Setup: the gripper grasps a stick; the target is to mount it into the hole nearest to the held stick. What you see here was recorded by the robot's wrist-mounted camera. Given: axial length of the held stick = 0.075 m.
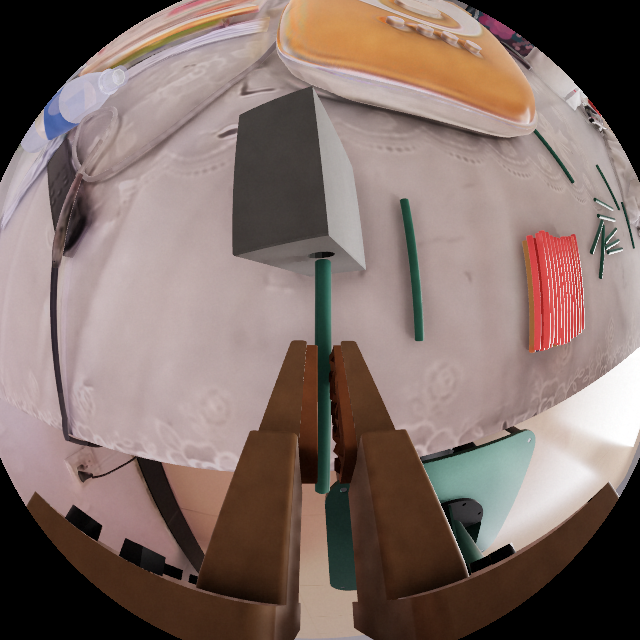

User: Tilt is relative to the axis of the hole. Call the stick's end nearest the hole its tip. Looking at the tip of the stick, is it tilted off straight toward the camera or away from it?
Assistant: Away

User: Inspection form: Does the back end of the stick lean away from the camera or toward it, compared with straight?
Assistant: The back end leans 7° toward the camera.

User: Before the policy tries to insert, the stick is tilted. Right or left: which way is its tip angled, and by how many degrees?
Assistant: Right, 5 degrees

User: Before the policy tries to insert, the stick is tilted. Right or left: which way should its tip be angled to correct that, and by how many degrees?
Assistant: Left, 5 degrees
